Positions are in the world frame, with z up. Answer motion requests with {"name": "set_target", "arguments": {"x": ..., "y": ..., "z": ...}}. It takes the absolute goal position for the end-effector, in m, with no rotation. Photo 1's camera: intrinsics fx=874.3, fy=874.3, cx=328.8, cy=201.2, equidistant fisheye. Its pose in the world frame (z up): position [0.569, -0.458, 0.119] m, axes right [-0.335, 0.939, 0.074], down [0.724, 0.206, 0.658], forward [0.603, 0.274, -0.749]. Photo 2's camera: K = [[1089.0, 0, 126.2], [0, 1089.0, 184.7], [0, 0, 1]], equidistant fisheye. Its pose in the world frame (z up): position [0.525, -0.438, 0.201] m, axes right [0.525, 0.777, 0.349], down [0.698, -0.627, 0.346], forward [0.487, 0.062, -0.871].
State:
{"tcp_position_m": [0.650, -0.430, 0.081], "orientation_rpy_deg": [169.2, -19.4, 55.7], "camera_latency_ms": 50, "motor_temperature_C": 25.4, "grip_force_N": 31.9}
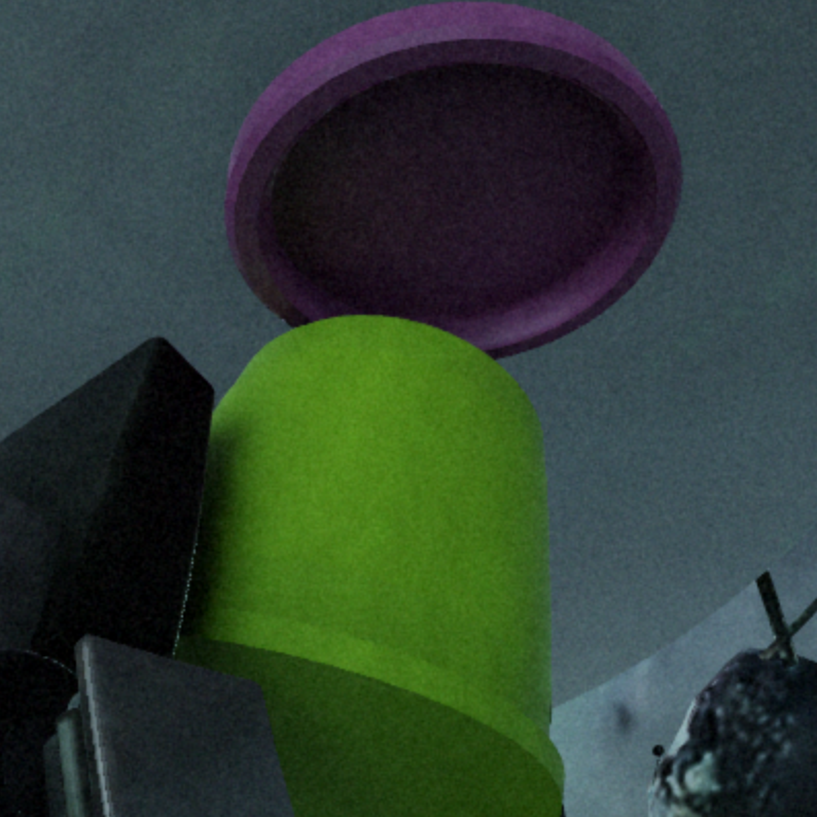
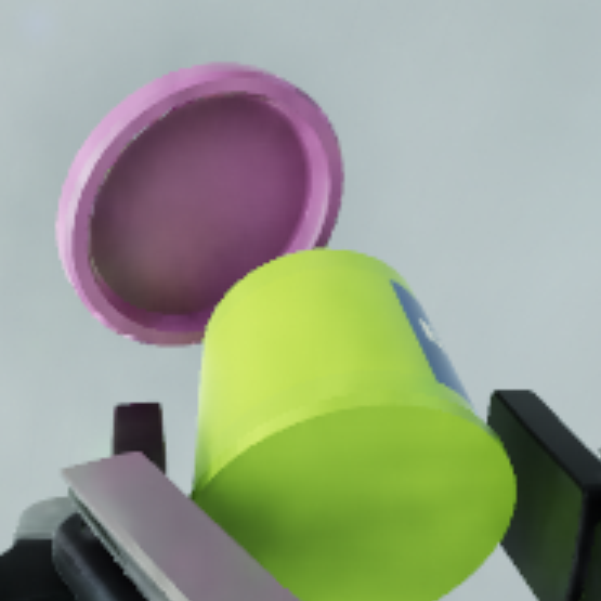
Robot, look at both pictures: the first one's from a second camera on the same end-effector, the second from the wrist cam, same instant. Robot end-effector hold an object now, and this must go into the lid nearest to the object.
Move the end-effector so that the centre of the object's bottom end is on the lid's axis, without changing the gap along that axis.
{"name": "set_target", "arguments": {"x": 0.623, "y": -0.431, "z": 0.081}}
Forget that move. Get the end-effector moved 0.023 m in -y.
{"name": "set_target", "arguments": {"x": 0.650, "y": -0.453, "z": 0.081}}
